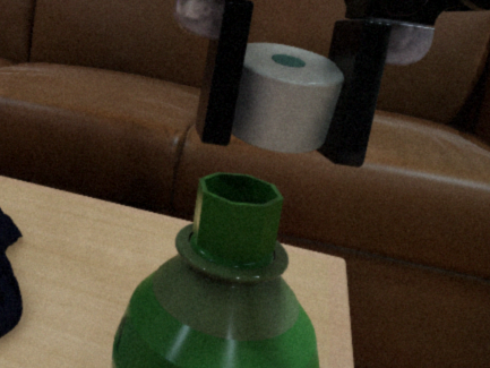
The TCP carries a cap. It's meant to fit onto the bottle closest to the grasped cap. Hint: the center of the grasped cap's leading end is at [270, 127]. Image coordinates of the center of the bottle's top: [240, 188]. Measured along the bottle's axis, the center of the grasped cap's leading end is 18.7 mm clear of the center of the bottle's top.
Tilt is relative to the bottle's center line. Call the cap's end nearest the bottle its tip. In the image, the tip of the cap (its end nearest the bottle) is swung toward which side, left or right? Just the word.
left

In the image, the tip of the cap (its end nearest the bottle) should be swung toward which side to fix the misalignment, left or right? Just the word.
right

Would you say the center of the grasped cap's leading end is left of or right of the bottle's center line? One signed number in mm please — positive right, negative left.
5.8

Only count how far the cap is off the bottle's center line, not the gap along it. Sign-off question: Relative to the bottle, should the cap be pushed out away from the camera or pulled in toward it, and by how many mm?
In toward the camera, 3.2 mm

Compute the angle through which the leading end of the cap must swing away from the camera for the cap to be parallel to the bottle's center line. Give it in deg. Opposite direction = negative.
-10

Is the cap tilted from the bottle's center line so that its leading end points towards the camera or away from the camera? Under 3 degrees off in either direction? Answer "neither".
away

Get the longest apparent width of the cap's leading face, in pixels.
108

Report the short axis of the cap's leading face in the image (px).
44

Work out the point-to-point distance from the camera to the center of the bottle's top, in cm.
16.1 cm

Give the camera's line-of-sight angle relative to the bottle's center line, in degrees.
68

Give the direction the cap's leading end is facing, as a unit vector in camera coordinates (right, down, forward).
[-0.12, 0.90, 0.43]

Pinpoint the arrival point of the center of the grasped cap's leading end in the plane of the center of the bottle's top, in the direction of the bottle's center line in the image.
[260, 187]
